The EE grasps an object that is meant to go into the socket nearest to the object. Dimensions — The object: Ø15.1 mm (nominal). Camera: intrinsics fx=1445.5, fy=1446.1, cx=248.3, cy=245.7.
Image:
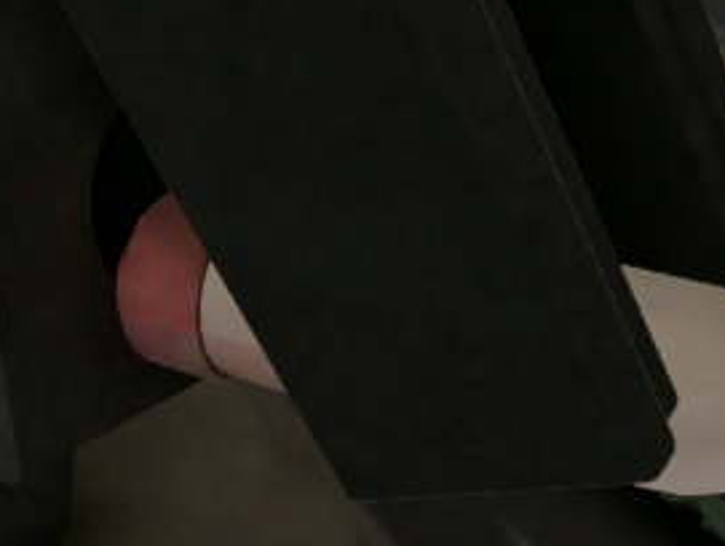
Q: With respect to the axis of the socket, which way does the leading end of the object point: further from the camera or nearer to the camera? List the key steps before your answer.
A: Leading end at (162, 273)
30 mm back along its center line: (490, 345)
If it were straight, that would be at (480, 306)
The difference has a component of 16.1 px further from the camera
At about 6.79 px/mm, that's 16.1 / 6.79 = 2.4 mm
Its rear end leans asin(2.4 / 30) = 5° that way, so its leading end points nearer to the camera
So: Nearer
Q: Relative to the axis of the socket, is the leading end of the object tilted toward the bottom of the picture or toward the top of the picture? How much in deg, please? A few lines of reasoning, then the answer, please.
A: Leading end at (162, 273)
30 mm back along its center line: (490, 345)
If it were straight, that would be at (480, 306)
The difference has a component of 39.1 px toward the bottom of the picture
At about 14.0 px/mm, that's 39.1 / 14.0 = 2.8 mm
Its rear end leans asin(2.8 / 30) = 5° that way, so its leading end points toward the top of the picture
So: 5 deg up
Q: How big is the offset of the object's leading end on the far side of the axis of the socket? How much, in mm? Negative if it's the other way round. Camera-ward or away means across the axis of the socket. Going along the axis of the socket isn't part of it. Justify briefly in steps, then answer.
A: Leading end at (162, 273), socket at (172, 196)
Gap along the axis ≈ 0.7 mm
Pushed straight in, it lands at (155, 272)
Its miss has a component of 10.6 px nearer to the camera
Scale that way ≈ 7.86 px/mm
Offset = 10.6 / 7.86 = 1.3 mm
So: -1.3
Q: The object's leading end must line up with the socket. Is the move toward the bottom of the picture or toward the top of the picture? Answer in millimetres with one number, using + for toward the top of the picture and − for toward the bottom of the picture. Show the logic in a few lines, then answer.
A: Leading end at (162, 273), socket at (172, 196)
Gap along the axis ≈ 0.7 mm
Pushed straight in, it lands at (155, 272)
Its miss has a component of 77.0 px toward the bottom of the picture
Scale that way ≈ 11.89 px/mm
Offset = 77.0 / 11.89 = 6.5 mm
So: 6.5
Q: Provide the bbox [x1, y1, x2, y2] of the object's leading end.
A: [104, 185, 214, 360]
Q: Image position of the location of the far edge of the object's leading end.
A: (213, 274)
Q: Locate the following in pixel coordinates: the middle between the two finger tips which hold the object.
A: (573, 370)
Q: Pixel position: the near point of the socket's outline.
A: (91, 187)
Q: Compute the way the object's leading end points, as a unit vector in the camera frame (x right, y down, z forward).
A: [-0.82, -0.16, 0.55]
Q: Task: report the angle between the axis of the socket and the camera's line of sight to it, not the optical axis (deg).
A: 49
